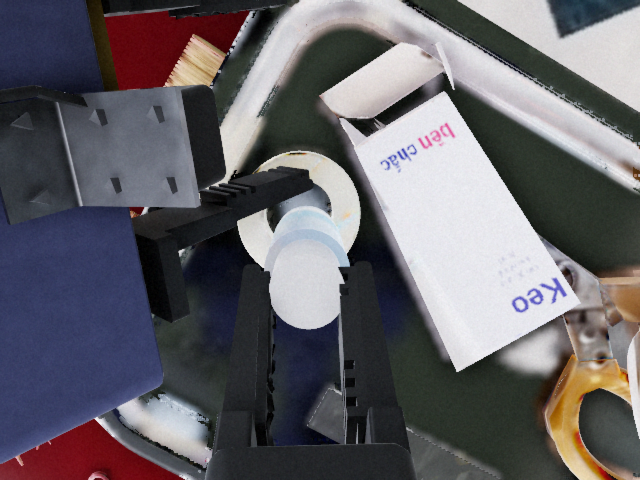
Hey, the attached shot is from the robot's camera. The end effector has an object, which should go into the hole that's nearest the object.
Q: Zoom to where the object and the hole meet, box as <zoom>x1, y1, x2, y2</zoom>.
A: <zoom>210, 120, 380, 290</zoom>
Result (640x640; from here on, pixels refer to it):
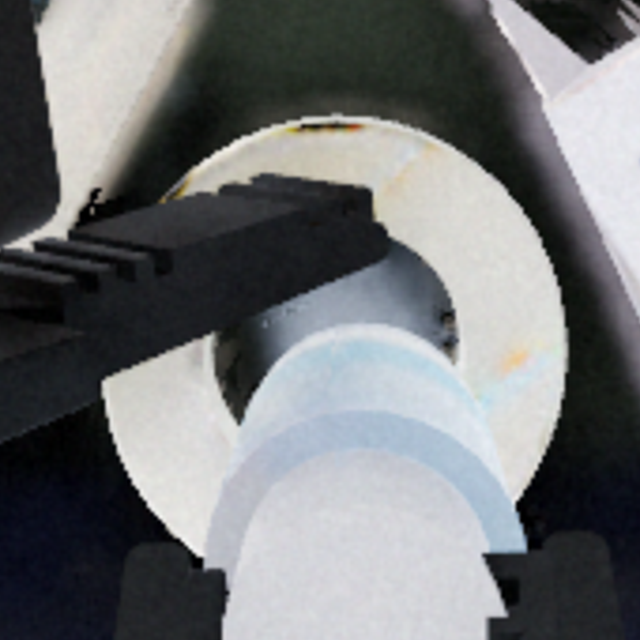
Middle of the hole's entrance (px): (333, 360)
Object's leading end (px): (366, 438)
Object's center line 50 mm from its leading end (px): (365, 536)
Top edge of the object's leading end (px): (365, 321)
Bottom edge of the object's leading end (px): (366, 554)
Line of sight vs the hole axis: 6°
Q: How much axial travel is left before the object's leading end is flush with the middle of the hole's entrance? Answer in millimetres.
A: Unclear from nearly end-on: about 19 to 46 mm. A side view would settle it.
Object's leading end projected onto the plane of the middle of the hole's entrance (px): (363, 401)
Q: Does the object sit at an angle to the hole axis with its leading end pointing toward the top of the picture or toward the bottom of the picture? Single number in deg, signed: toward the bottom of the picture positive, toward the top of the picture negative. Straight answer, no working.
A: 0
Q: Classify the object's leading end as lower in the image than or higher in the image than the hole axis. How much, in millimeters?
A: Lower, 4.2 mm
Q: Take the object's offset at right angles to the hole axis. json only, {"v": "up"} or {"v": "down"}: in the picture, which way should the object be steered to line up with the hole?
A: {"v": "up"}
